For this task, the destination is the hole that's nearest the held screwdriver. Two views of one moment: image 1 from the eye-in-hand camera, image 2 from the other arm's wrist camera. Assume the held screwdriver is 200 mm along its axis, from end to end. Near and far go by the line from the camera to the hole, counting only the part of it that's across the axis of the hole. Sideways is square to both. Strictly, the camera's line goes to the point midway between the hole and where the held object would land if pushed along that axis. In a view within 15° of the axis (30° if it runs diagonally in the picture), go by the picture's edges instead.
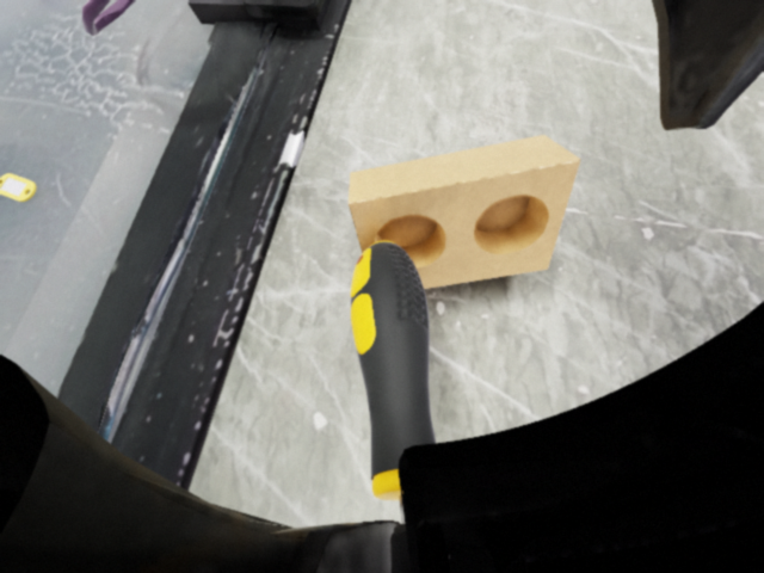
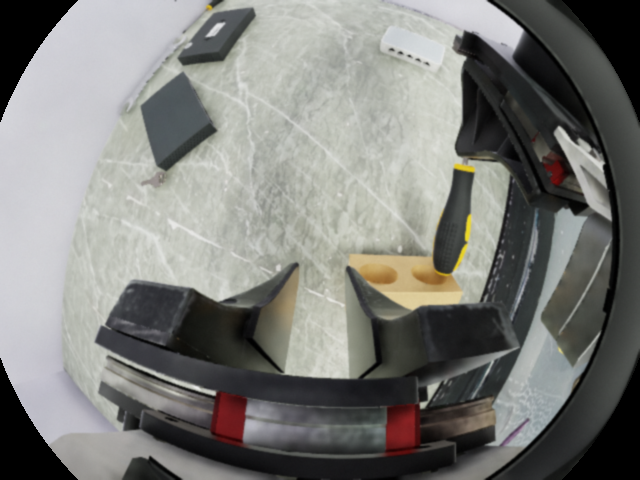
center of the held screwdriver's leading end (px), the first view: (383, 252)
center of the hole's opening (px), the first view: (410, 244)
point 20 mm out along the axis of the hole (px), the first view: (415, 269)
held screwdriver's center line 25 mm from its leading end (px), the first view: (386, 287)
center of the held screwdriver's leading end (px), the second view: (442, 271)
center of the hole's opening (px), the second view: (429, 274)
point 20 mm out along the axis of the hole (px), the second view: (434, 256)
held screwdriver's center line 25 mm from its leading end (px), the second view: (449, 248)
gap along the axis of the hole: 3 mm
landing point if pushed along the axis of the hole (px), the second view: (442, 274)
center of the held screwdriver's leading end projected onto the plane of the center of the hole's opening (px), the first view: (382, 249)
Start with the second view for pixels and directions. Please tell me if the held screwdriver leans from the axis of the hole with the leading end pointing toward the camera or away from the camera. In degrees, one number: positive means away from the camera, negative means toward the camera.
-1
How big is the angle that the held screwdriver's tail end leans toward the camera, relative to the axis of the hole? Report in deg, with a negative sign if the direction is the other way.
-1
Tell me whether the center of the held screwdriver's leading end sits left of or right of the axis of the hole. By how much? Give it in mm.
12 mm right
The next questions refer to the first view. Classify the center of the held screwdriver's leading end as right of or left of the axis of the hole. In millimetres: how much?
14 mm left
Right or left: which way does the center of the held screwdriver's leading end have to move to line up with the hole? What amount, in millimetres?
14 mm right
